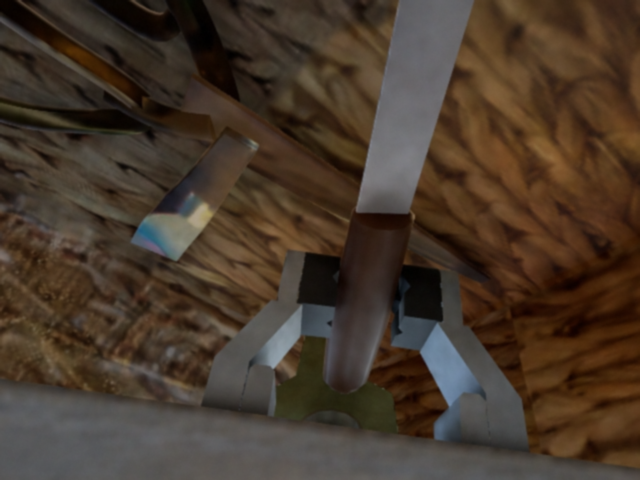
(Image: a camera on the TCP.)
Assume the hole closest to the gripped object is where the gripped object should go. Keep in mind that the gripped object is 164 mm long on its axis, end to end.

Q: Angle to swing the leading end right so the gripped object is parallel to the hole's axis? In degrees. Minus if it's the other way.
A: 0
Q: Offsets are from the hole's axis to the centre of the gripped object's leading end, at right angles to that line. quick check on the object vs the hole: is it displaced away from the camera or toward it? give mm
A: away from the camera, 12.7 mm
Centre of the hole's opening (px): [330, 430]
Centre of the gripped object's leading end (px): [344, 381]
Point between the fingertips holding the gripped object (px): [368, 268]
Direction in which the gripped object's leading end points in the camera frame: [-0.07, 0.68, 0.73]
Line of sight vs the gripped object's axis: 27°
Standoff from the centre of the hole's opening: 16.5 mm
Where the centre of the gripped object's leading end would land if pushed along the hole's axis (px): [339, 400]
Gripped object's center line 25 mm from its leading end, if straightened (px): [353, 346]
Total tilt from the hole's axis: 1°
